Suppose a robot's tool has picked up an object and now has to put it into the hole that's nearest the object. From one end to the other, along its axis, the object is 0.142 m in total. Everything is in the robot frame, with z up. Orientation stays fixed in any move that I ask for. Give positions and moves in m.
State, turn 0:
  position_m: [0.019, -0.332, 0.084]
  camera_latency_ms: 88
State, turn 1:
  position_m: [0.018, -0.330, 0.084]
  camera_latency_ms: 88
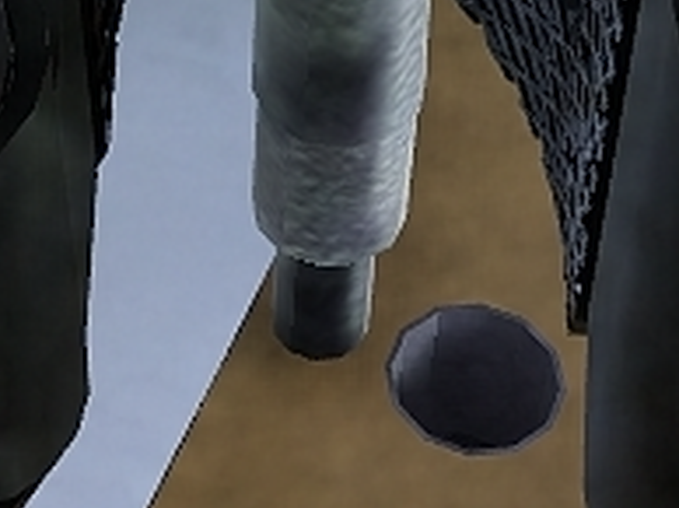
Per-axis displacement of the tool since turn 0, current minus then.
[-0.001, 0.002, 0.000]
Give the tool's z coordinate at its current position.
0.084
